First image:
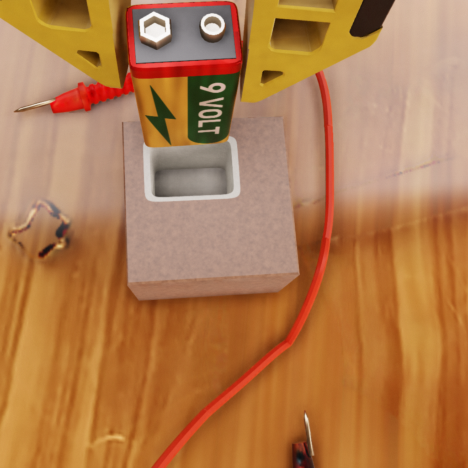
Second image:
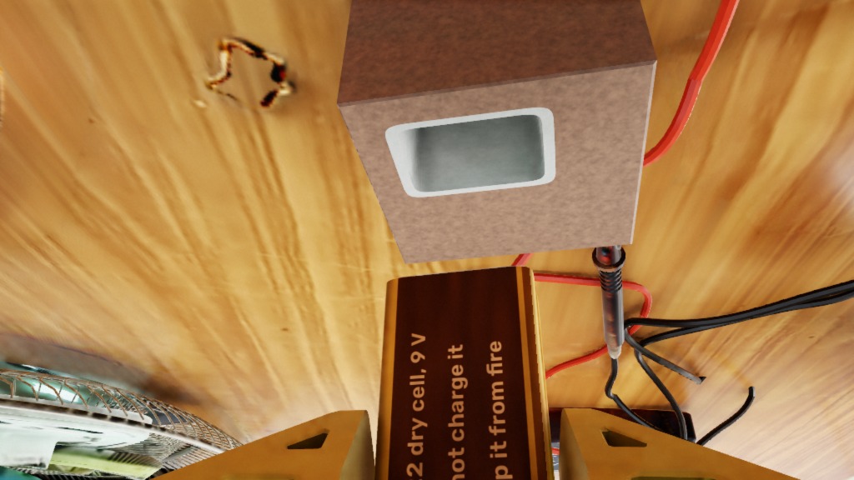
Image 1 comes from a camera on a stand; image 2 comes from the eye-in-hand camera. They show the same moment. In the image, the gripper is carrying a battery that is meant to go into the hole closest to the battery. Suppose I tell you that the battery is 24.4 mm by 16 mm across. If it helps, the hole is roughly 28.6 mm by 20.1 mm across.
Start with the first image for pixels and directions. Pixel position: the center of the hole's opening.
(191, 168)

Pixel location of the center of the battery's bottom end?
(185, 120)

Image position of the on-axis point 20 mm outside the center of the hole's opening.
(191, 146)

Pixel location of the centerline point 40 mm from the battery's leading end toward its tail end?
(184, 47)

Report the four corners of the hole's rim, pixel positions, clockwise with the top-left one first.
(149, 142), (230, 139), (234, 194), (151, 197)

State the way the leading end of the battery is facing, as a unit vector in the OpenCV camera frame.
[-0.08, 0.21, 0.97]

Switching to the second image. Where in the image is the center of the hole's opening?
(473, 156)

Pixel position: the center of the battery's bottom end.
(464, 291)

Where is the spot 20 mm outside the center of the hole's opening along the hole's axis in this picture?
(475, 236)

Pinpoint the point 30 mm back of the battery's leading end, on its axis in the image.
(467, 473)

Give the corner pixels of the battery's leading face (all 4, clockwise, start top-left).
(382, 275), (531, 260), (539, 306), (407, 318)

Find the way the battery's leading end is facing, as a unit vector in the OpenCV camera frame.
[0.02, -0.83, 0.55]

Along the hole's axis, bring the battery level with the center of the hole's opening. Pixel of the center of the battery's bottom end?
(462, 148)

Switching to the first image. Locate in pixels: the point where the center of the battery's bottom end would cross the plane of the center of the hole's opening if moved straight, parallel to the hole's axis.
(185, 160)

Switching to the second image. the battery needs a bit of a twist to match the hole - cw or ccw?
cw

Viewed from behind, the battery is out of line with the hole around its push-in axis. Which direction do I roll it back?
Clockwise

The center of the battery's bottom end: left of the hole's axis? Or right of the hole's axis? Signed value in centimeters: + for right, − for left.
-0.2

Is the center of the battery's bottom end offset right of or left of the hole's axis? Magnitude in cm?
left, 0.2 cm

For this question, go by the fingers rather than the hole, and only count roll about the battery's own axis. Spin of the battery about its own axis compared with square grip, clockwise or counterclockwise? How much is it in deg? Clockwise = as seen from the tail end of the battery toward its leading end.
counterclockwise, 9 degrees

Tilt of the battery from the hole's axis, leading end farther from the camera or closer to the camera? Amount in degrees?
closer, 1 degree

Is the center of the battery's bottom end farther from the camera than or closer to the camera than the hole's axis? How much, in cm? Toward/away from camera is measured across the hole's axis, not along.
closer, 0.3 cm

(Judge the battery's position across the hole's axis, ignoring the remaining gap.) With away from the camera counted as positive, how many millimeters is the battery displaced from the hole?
-3 mm

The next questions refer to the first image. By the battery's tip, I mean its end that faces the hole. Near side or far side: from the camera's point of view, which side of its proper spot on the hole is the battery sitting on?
Far side
